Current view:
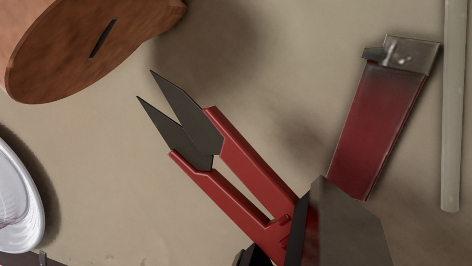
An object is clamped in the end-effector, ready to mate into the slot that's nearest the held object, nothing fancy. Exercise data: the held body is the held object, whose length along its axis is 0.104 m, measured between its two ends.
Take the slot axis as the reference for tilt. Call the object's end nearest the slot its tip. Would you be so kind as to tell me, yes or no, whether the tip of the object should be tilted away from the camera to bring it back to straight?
No

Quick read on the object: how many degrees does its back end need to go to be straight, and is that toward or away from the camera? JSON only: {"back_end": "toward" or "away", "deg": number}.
{"back_end": "away", "deg": 14}

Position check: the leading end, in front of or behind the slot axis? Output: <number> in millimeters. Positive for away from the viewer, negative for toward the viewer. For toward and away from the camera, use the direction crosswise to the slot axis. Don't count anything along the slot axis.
-6.3
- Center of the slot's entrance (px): [101, 39]
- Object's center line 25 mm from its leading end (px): [192, 135]
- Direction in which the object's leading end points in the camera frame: [-0.69, -0.71, 0.16]
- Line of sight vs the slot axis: 68 deg
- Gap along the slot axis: 22.1 mm
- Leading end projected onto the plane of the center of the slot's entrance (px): [96, 33]
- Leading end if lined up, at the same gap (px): [145, 86]
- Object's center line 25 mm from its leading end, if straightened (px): [193, 137]
